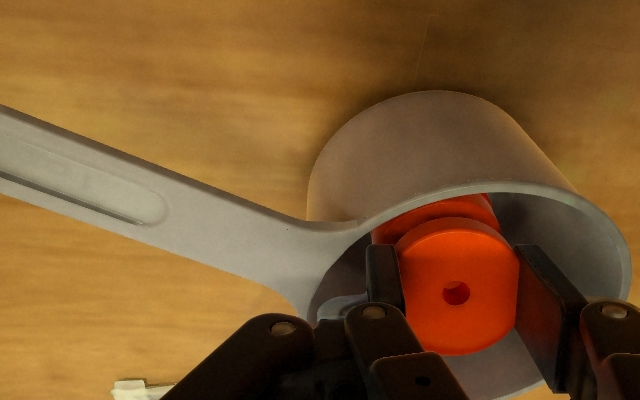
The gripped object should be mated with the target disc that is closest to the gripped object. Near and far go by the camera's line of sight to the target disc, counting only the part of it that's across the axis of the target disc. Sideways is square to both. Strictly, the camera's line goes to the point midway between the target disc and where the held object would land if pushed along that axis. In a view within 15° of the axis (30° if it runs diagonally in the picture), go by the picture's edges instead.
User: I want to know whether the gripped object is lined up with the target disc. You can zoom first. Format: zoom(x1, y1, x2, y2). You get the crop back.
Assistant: zoom(370, 150, 590, 370)
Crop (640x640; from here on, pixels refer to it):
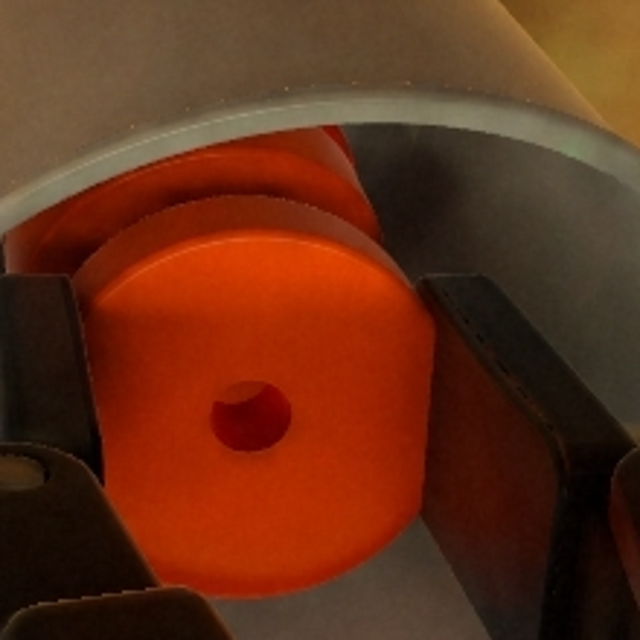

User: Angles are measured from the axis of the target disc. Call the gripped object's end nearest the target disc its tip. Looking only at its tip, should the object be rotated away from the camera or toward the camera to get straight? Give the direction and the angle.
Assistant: Toward the camera, 20°

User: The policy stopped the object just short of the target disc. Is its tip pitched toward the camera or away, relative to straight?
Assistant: Its tip is pitched away from the camera.

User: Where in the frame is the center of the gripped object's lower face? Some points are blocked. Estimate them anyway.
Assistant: (230, 374)

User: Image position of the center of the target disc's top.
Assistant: (202, 298)

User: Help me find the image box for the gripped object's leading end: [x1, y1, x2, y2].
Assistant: [34, 191, 428, 545]

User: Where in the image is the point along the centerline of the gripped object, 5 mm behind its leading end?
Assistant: (239, 398)

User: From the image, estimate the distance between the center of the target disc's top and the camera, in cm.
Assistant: 18.2 cm

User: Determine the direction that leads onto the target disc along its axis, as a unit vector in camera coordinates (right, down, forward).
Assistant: [-0.08, -0.61, 0.79]

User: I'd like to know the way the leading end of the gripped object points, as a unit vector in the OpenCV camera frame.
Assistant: [0.04, -0.32, 0.95]

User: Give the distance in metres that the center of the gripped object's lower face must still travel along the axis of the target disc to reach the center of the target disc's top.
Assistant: 0.0108 m

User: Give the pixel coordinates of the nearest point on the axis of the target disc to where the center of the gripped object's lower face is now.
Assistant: (229, 375)

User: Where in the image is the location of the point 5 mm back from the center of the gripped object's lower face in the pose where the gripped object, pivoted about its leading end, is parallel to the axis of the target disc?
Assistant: (243, 412)

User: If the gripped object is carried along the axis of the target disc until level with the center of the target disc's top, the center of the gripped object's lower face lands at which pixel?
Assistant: (204, 298)

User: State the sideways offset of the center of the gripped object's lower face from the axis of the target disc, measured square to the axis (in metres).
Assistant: 0.0001 m
